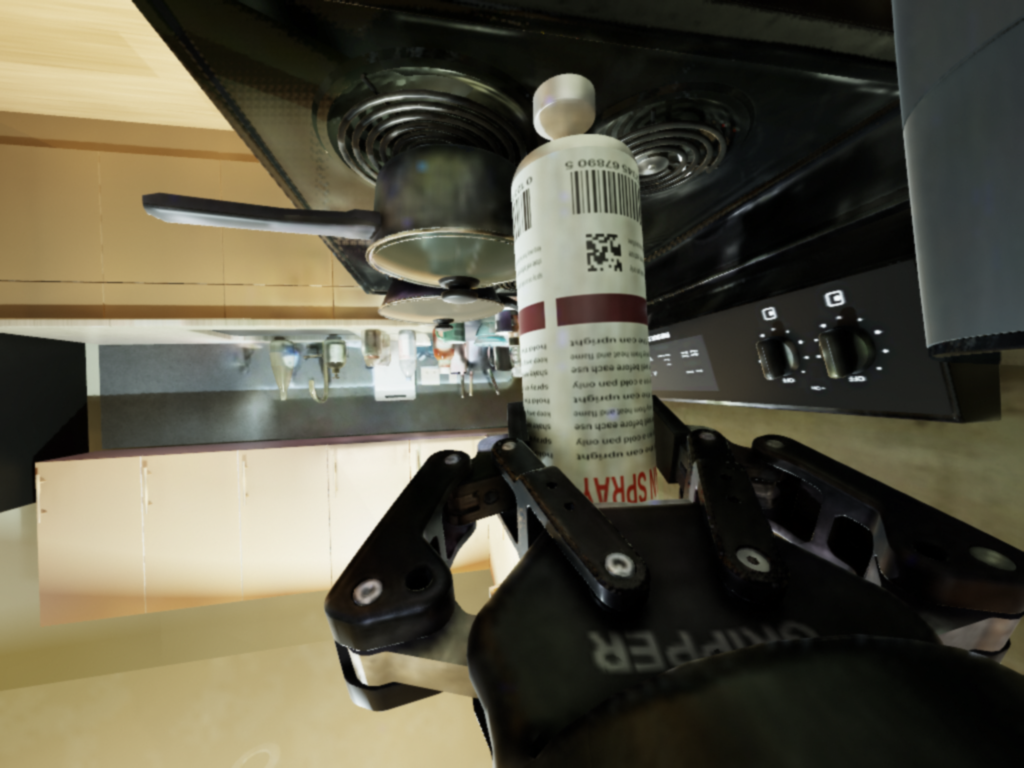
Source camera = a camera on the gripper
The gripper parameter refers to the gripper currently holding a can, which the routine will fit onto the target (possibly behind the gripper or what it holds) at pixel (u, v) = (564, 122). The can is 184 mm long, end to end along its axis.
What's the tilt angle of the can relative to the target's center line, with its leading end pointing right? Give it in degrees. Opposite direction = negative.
-1
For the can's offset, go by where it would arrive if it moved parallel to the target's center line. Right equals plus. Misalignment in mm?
3 mm
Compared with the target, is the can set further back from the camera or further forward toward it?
Further back
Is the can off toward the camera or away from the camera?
away from the camera
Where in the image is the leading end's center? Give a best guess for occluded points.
(572, 173)
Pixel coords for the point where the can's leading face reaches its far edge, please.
(572, 201)
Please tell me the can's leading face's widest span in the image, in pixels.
123 px
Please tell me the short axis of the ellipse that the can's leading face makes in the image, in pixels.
67 px
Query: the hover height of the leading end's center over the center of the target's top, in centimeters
2.1 cm
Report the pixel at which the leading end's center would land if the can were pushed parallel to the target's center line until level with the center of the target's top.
(570, 124)
